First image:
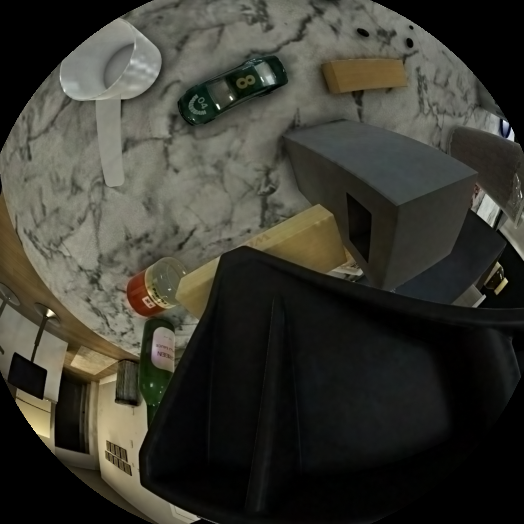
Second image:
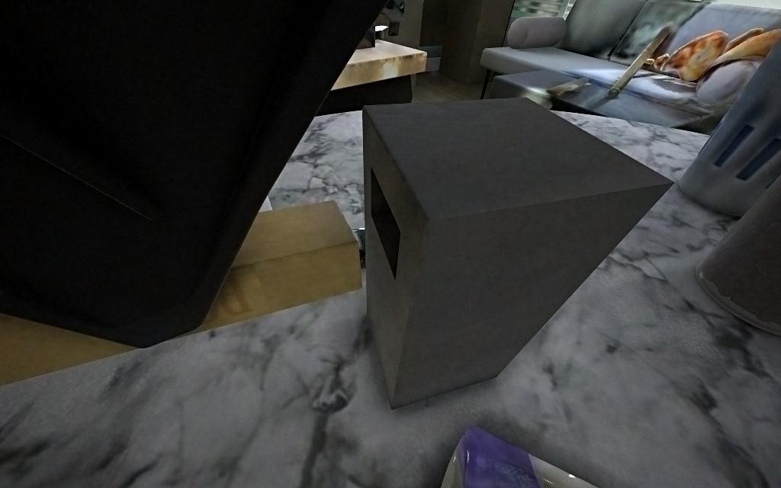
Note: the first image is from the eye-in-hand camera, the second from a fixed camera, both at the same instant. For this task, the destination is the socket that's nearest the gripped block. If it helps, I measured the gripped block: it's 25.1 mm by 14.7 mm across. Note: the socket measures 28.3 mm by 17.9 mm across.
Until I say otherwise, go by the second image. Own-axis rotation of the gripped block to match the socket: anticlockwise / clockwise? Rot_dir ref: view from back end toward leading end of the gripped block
clockwise
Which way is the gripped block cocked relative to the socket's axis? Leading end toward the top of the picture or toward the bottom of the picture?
up
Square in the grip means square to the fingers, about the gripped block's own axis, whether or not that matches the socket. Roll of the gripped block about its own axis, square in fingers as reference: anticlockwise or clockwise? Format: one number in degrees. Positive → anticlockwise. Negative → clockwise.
12
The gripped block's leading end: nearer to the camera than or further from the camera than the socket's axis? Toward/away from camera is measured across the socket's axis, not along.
further
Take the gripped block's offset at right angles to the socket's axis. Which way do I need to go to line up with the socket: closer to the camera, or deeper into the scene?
Closer to the camera.
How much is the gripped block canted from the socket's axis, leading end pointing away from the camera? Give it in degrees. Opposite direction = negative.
5
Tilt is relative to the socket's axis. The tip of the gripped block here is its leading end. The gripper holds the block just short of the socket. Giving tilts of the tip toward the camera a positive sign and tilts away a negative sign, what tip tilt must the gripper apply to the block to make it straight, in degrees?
+5°
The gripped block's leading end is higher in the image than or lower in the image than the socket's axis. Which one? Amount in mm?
lower, 3.9 mm
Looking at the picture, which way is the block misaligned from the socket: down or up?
Down
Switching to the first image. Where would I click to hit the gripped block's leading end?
(334, 232)
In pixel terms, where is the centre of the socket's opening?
(358, 229)
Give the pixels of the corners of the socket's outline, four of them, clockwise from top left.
(346, 191), (371, 214), (368, 264), (349, 239)
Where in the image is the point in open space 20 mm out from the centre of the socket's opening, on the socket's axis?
(317, 246)
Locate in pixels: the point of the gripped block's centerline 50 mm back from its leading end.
(234, 283)
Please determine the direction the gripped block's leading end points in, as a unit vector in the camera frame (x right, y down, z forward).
[0.88, -0.45, -0.15]
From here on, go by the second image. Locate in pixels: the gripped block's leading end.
(348, 240)
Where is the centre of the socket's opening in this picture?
(382, 221)
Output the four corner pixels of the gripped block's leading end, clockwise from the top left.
(335, 198), (359, 241), (363, 289), (340, 240)
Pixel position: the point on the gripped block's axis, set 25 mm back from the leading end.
(249, 261)
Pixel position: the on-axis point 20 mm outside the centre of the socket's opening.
(307, 232)
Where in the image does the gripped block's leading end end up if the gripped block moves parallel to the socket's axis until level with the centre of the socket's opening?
(383, 235)
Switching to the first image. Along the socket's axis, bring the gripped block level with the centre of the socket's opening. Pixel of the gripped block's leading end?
(353, 224)
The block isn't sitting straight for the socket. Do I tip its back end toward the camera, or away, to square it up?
Toward
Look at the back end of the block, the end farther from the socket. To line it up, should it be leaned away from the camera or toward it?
Toward it
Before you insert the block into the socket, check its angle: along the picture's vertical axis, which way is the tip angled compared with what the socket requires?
Up
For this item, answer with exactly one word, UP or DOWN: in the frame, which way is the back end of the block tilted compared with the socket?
DOWN
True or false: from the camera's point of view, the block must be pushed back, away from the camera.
False
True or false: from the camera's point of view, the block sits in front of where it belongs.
False
